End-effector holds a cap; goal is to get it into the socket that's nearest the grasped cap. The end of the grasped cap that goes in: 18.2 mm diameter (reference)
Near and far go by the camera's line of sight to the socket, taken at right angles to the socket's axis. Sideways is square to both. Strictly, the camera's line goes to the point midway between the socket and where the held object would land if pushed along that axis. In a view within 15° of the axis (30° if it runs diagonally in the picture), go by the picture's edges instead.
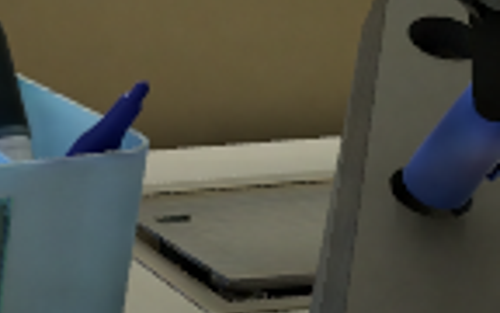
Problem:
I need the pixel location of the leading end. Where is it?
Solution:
(435, 184)
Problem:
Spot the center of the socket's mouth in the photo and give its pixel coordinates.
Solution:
(431, 191)
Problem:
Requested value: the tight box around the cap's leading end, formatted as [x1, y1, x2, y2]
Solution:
[401, 158, 469, 210]
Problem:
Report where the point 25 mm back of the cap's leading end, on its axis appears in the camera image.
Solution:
(482, 126)
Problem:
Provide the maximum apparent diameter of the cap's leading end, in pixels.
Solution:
71 px
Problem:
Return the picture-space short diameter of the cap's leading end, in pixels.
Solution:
47 px
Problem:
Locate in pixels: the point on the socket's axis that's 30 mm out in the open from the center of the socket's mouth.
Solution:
(472, 109)
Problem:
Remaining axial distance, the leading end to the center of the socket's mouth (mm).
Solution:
6.5 mm
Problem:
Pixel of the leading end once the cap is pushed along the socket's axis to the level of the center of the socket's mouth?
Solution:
(426, 201)
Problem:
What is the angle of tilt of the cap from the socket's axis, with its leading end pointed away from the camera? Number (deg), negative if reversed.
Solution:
5
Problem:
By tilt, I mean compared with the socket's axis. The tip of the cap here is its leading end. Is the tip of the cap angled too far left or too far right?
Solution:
Too far left
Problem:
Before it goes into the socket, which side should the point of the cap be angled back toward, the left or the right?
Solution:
It should be angled back toward the right.
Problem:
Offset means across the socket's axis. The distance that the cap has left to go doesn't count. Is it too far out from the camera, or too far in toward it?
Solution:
Too far in toward the camera, 4.6 mm.
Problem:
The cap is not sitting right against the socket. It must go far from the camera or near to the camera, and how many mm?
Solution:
Far from the camera, by 4.6 mm.
